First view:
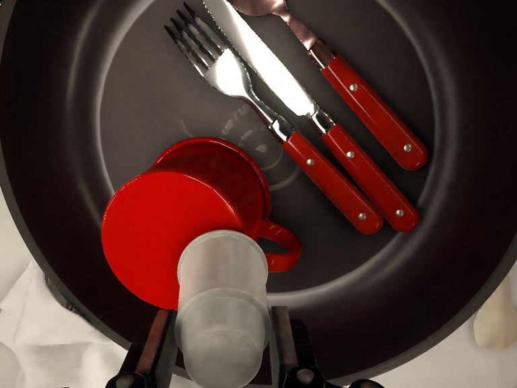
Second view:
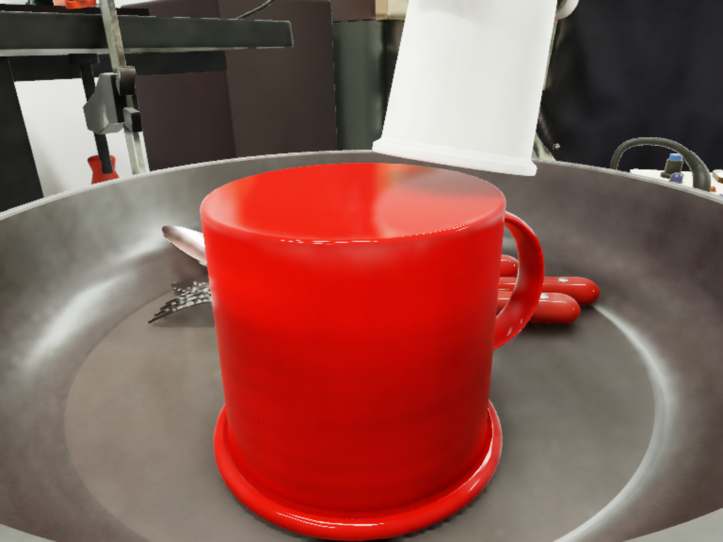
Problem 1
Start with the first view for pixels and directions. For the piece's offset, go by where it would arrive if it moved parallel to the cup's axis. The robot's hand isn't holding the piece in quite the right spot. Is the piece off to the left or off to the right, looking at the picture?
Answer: It's off to the right.

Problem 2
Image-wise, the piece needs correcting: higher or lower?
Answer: Higher

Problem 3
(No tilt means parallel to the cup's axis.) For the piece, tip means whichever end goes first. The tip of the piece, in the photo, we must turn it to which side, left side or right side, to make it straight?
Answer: right

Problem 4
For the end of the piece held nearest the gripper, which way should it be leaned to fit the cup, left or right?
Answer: left

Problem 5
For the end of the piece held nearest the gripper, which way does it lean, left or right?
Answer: right
